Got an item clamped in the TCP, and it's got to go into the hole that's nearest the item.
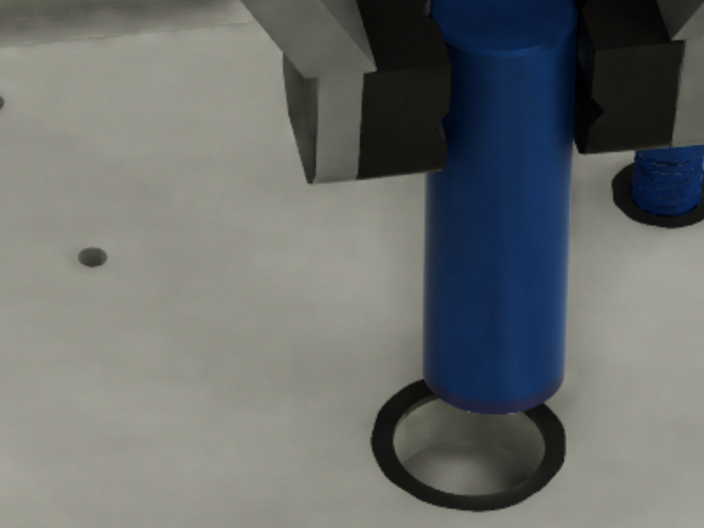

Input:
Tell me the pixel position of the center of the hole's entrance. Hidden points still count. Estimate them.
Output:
(469, 441)
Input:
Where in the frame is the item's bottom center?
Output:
(493, 373)
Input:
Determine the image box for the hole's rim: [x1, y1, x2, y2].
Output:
[393, 389, 545, 495]
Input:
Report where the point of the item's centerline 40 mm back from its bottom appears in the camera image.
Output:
(499, 82)
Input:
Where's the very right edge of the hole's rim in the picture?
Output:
(546, 446)
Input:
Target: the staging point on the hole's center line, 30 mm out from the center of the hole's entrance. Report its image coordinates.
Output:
(480, 243)
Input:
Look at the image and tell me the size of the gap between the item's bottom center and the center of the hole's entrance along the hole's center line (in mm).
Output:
5.8 mm
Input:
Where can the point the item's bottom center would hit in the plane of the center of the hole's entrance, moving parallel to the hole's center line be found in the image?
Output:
(491, 410)
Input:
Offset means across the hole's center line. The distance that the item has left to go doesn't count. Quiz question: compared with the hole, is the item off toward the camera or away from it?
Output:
Away from it
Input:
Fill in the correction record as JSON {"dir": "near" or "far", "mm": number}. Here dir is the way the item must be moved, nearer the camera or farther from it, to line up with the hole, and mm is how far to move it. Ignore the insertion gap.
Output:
{"dir": "near", "mm": 5.3}
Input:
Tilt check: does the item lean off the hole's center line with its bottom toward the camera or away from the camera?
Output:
Toward
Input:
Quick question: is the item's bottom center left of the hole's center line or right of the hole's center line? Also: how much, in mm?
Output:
Right, 2.2 mm
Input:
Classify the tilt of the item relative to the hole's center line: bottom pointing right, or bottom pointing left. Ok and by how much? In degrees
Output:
Right, 2°
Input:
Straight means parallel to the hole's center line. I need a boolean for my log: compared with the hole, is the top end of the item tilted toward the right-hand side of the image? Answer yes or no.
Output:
no
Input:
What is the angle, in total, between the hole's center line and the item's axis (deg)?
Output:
5°
